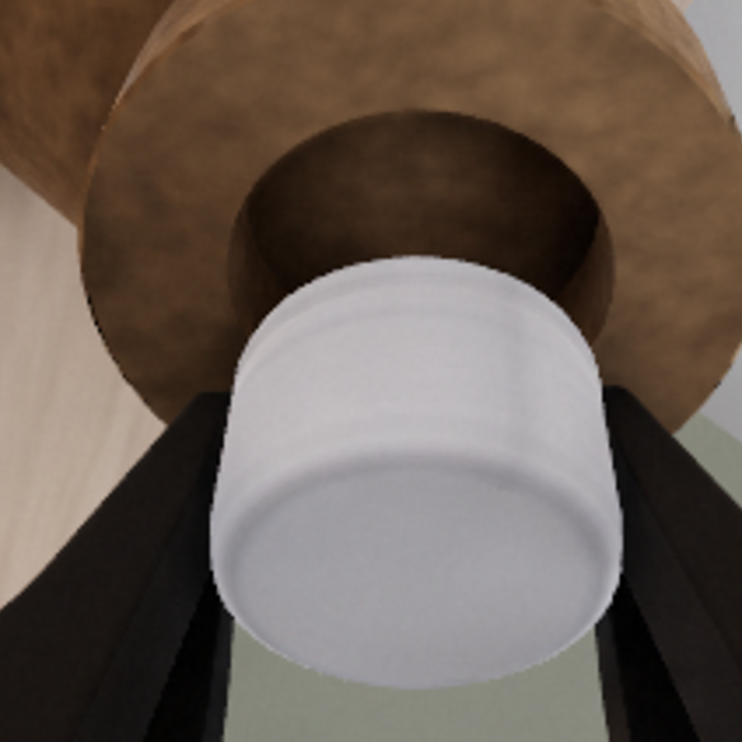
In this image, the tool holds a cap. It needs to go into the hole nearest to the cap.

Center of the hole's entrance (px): x=420, y=280
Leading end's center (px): x=417, y=376
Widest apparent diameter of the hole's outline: 388 px
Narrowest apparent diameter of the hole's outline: 315 px
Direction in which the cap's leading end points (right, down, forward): [0.00, -0.57, 0.82]
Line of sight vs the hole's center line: 36°
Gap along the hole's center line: 2.5 mm
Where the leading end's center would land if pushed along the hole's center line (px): x=418, y=358
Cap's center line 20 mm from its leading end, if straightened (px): x=412, y=548

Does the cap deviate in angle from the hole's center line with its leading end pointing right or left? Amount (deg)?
Left, 1°

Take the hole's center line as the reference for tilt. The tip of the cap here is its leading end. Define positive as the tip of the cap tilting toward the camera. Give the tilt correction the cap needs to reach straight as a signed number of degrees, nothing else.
-6

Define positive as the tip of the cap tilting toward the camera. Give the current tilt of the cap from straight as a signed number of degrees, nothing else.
6

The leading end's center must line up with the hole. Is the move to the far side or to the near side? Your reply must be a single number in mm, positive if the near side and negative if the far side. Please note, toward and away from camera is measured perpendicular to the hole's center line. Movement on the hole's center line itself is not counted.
8.9

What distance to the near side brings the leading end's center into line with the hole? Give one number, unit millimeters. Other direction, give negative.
8.9
